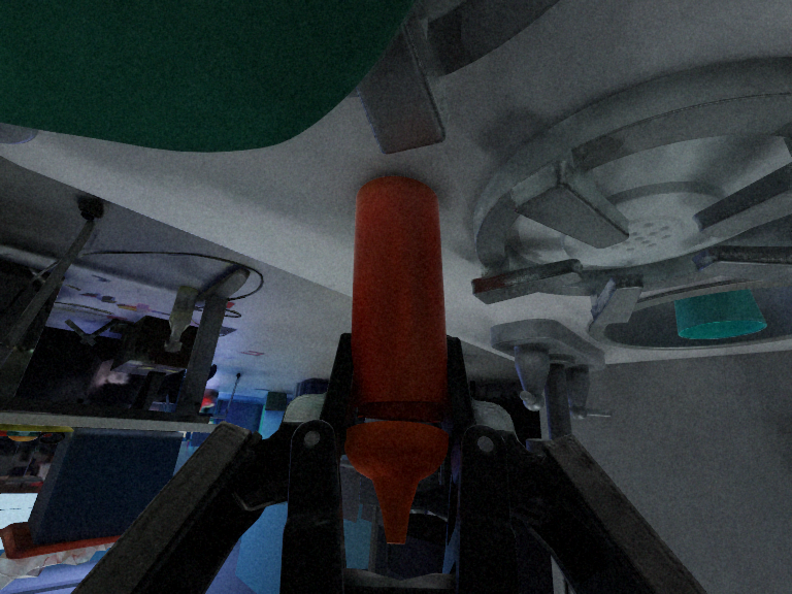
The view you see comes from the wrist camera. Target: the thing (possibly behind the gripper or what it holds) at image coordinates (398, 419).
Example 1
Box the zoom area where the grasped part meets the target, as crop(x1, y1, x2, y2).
crop(290, 394, 490, 594)
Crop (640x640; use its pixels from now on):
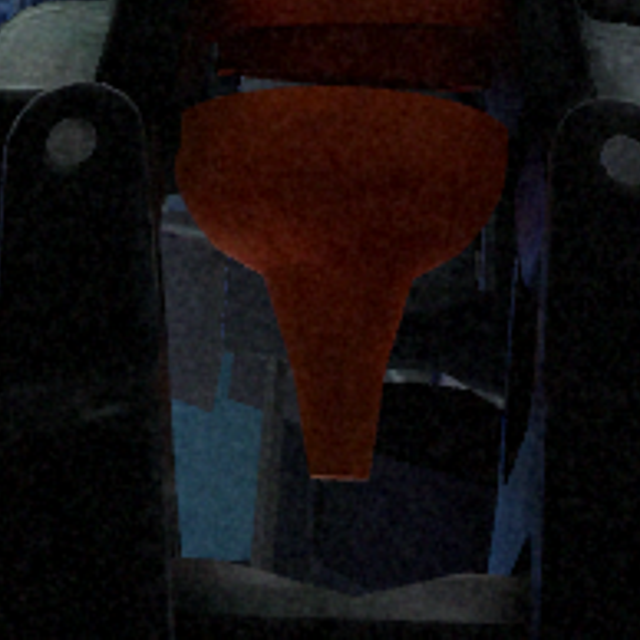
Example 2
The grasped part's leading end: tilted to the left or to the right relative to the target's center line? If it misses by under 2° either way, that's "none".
none
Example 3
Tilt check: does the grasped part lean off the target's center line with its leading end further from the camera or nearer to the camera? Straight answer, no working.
Further
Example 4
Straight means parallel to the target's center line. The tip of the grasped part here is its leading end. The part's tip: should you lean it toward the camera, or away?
toward
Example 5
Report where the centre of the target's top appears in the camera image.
(348, 81)
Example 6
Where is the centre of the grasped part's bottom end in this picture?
(340, 135)
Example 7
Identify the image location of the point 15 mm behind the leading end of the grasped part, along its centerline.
(332, 298)
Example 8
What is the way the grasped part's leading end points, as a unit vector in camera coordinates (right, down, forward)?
[0.05, -0.80, 0.60]
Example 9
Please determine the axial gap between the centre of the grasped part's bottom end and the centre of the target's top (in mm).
5.4
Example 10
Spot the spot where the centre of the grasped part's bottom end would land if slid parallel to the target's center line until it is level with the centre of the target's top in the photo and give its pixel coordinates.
(343, 80)
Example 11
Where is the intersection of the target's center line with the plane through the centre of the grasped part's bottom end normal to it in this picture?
(345, 136)
